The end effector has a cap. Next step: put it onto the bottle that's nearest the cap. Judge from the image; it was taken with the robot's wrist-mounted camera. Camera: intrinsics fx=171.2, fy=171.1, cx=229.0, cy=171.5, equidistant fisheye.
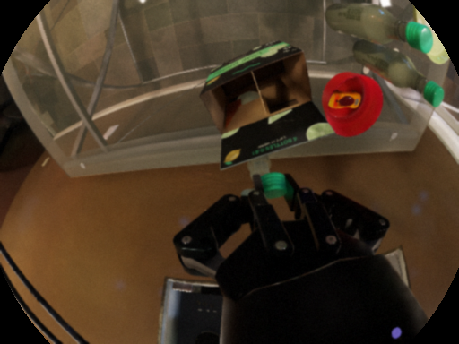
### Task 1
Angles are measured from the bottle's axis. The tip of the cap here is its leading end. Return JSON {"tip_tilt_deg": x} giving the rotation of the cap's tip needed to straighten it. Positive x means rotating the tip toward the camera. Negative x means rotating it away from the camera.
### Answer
{"tip_tilt_deg": -12}

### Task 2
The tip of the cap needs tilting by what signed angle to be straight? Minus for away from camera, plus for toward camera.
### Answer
-12°

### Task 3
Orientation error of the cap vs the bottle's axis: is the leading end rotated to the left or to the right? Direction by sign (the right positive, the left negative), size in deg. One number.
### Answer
1
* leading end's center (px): (272, 178)
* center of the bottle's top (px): (260, 176)
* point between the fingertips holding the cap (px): (271, 182)
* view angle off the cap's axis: 64 degrees
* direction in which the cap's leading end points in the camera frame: [0.00, -0.88, 0.48]
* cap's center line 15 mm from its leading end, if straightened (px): (274, 190)
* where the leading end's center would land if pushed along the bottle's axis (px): (271, 174)
